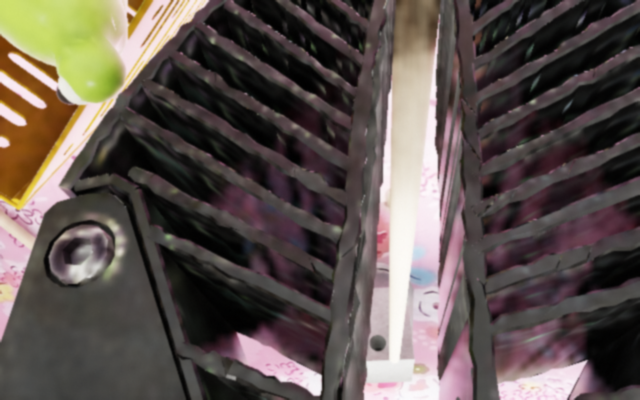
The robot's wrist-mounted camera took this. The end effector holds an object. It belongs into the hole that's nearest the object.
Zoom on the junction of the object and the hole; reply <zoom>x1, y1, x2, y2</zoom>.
<zoom>340, 300, 440, 400</zoom>
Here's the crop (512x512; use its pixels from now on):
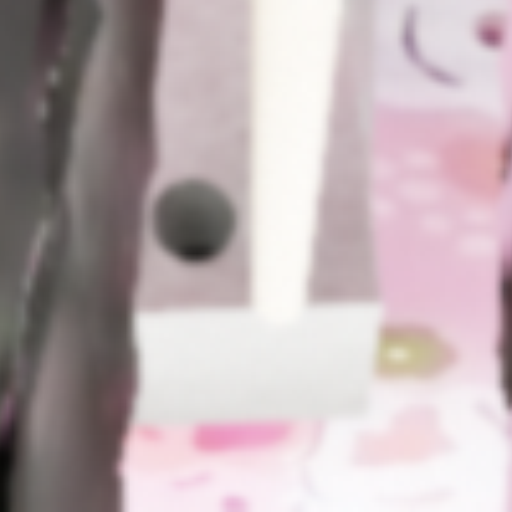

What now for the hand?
Shift the object 7.0 mm left and 7.9 mm farther from the camera. Then slide it straight in.
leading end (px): (277, 301)
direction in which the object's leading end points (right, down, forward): [0.10, 0.52, 0.85]
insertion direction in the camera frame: [0.11, 0.52, 0.85]
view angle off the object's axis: 14.9°
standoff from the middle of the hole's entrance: 3.2 mm
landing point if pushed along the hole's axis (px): (277, 311)
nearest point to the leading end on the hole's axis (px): (192, 209)
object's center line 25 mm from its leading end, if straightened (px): (279, 214)
